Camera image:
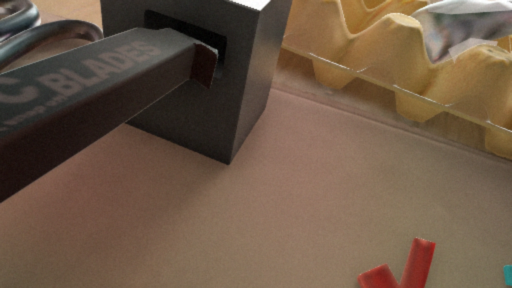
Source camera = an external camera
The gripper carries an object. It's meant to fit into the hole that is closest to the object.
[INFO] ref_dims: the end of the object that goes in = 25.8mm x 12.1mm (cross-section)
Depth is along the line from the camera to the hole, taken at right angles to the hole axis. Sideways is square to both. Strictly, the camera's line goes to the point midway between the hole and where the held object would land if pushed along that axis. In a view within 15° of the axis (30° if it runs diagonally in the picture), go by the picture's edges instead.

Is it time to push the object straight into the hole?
No. Swing the object's rear end 7° toward the bottom of the picture and 8° to the far side, pivoting on its leading end. Twist it 2° counterclockwise, as seen from its rear end. Shift the object 2 mm toward the top of the picture and 2 mm to the far side. Then slide it straight in.
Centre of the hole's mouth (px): (183, 44)
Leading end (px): (186, 52)
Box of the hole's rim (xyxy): [144, 7, 227, 79]
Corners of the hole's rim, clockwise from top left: (144, 7), (227, 36), (221, 79), (144, 50)
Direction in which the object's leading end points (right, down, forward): [0.31, -0.44, 0.84]
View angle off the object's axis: 31°
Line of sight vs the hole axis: 38°
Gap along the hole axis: 4 mm
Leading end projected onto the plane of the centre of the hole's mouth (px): (191, 47)
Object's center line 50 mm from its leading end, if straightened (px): (80, 143)
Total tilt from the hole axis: 11°
